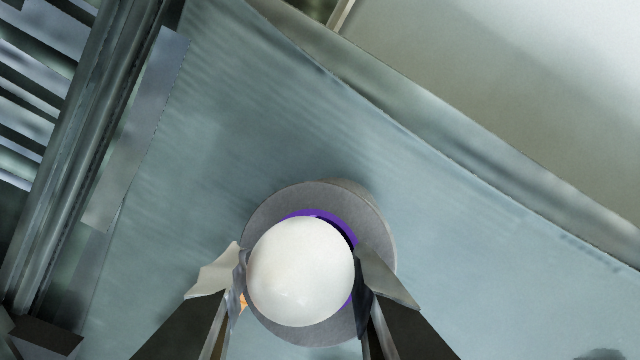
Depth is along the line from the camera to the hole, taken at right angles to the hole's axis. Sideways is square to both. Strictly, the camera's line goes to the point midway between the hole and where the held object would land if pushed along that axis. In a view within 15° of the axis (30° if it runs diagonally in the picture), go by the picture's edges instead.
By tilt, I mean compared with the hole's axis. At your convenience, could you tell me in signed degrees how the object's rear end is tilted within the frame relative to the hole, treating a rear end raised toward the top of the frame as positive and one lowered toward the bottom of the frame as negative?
-3°
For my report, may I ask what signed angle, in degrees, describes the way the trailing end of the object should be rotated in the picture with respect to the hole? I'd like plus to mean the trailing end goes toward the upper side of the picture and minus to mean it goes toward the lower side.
+3°
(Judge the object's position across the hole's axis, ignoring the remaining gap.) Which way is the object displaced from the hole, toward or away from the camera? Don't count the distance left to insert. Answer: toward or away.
toward
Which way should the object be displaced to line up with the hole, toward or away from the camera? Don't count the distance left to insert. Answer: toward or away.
away
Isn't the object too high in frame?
No
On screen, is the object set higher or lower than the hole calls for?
lower
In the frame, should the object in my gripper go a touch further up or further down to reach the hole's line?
up
